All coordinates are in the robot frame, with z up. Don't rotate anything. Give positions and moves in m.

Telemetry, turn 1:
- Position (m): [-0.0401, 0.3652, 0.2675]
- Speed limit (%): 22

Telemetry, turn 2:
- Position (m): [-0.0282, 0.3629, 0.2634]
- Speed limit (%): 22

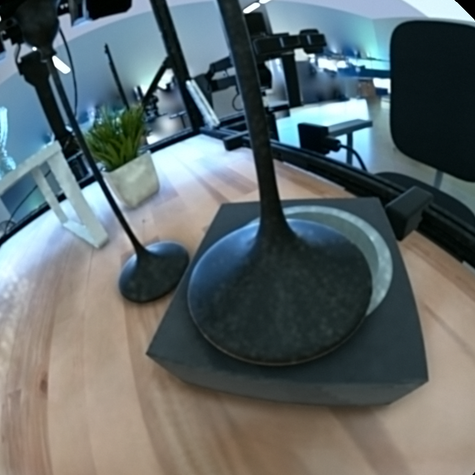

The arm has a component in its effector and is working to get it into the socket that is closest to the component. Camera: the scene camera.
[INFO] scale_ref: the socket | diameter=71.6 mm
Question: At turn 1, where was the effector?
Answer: [-0.0401, 0.3652, 0.2675]
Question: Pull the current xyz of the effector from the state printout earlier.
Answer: [-0.0282, 0.3629, 0.2634]
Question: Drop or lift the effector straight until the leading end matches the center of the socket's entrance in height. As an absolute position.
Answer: [-0.0282, 0.3629, 0.2528]
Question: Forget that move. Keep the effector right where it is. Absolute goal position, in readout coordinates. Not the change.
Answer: [-0.0282, 0.3629, 0.2634]
